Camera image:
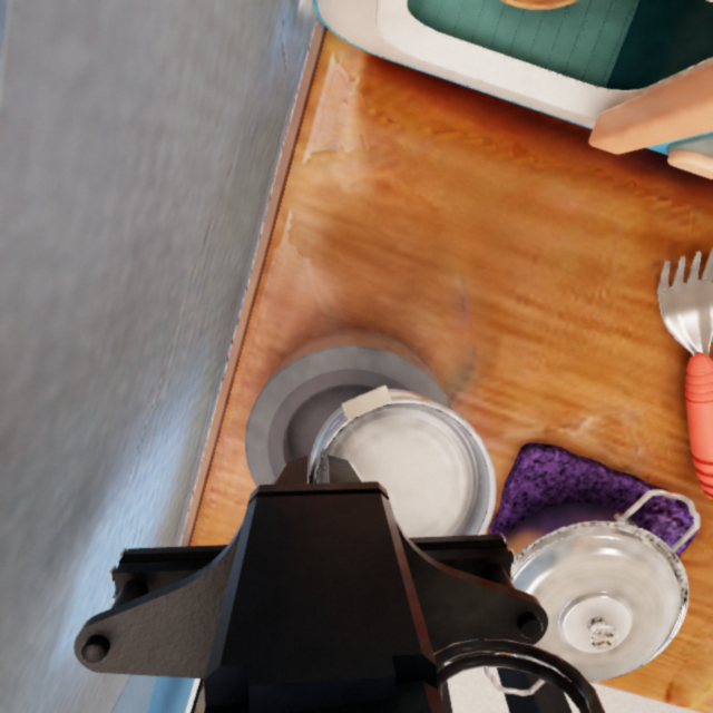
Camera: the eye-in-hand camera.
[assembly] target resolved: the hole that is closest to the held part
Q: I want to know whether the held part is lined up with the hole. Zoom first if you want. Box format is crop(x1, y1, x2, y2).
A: crop(260, 290, 590, 620)
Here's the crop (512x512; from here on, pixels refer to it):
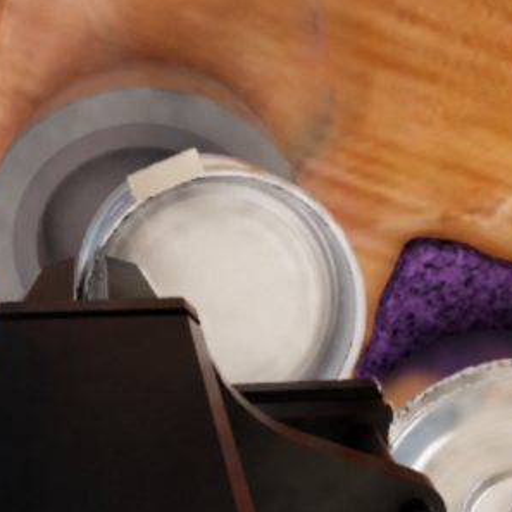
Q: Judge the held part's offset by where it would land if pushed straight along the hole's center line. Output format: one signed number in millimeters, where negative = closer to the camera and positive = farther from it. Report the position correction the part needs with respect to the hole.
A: 9.6
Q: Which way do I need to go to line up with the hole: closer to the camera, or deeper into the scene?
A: Deeper into the scene.
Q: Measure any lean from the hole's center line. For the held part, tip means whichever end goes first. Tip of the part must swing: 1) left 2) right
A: 2
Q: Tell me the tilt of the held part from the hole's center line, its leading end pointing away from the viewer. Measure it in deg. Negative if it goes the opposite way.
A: 14
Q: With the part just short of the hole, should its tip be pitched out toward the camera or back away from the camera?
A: Out toward the camera
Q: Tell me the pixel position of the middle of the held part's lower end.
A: (201, 277)
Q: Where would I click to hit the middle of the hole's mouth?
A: (143, 247)
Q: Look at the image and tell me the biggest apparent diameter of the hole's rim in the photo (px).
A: 214 px
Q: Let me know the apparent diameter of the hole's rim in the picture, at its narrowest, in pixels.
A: 195 px
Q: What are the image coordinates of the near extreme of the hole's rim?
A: (139, 146)
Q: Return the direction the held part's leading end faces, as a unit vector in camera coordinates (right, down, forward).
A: [-0.08, -0.02, 1.00]
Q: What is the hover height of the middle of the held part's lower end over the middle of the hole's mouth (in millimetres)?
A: 37.6 mm
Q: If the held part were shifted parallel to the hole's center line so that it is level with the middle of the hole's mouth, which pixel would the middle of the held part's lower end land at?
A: (195, 219)
